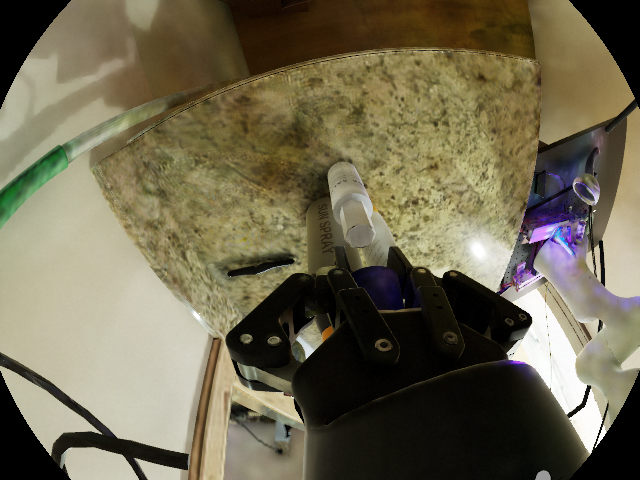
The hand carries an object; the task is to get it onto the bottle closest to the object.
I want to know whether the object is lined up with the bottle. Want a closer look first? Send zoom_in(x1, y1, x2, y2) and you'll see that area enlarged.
zoom_in(290, 170, 440, 320)
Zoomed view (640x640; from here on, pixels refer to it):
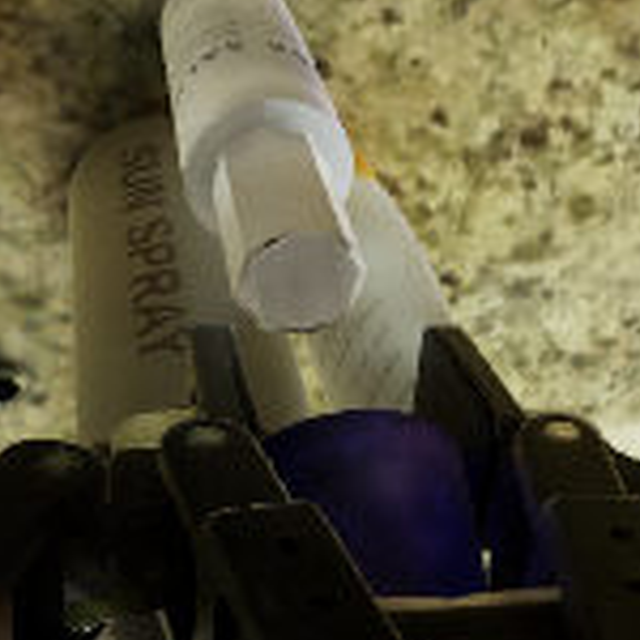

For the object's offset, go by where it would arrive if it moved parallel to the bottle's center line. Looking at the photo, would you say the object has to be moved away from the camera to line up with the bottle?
No

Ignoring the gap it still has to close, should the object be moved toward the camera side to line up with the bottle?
Yes

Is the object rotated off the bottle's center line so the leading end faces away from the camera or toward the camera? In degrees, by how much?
toward, 4°

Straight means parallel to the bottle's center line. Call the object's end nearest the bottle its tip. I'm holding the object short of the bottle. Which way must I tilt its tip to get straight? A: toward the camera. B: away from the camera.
B

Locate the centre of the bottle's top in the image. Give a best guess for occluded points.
[300, 283]

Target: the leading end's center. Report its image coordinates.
[347, 481]

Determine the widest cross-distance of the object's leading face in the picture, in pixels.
231 px

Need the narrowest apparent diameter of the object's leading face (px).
134 px

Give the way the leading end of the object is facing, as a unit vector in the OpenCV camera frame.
[0.02, -0.68, 0.73]

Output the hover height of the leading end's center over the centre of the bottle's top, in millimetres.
37.7 mm

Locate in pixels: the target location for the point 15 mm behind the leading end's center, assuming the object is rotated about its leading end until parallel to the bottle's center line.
[366, 559]

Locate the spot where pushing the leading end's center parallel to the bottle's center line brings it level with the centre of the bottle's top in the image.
[307, 325]
